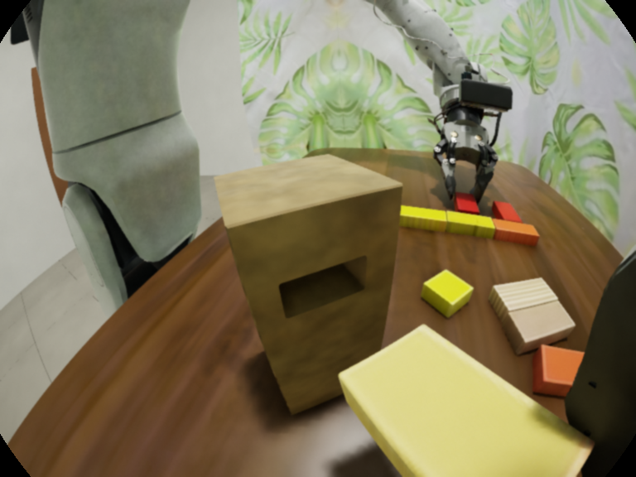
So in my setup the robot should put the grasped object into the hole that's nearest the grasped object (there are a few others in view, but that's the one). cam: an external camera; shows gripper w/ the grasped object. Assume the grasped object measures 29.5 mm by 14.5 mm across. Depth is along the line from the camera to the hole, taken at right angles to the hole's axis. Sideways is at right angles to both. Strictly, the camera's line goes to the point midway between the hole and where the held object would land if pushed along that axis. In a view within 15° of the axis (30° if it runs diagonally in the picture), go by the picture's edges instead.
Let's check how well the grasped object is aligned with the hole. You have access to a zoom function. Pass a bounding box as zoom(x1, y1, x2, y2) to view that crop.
zoom(160, 87, 550, 477)
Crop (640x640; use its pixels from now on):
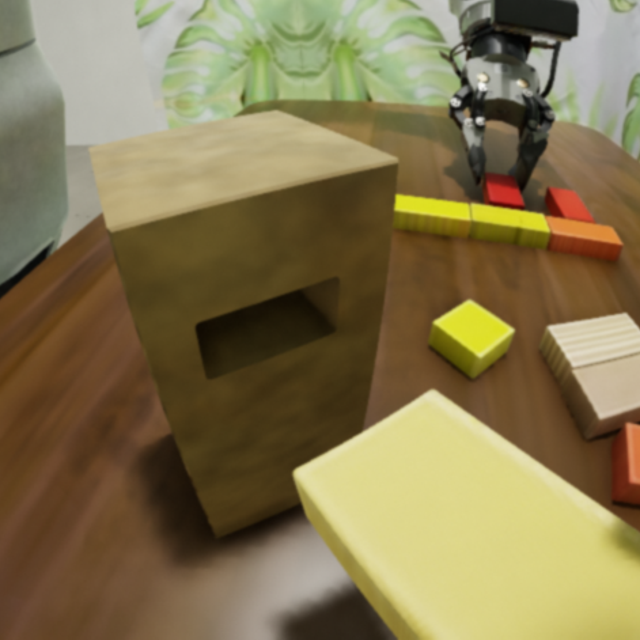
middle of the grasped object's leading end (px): [370, 453]
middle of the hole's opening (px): [273, 329]
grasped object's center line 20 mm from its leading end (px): [443, 525]
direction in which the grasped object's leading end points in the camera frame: [-0.38, -0.24, 0.89]
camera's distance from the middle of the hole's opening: 8.3 cm
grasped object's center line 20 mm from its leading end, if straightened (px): [438, 537]
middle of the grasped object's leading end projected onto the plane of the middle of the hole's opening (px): [296, 358]
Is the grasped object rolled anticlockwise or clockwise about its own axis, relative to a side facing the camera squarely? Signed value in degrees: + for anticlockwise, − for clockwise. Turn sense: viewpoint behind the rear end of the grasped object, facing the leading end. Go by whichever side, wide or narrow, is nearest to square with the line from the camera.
-22
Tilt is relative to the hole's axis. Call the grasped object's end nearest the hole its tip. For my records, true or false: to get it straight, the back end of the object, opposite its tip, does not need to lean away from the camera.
False
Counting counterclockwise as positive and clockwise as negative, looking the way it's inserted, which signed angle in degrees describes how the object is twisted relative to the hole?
5°
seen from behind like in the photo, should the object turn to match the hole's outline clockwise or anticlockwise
clockwise
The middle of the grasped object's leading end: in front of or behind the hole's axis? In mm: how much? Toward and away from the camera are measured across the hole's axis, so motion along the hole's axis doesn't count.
behind, 12.0 mm
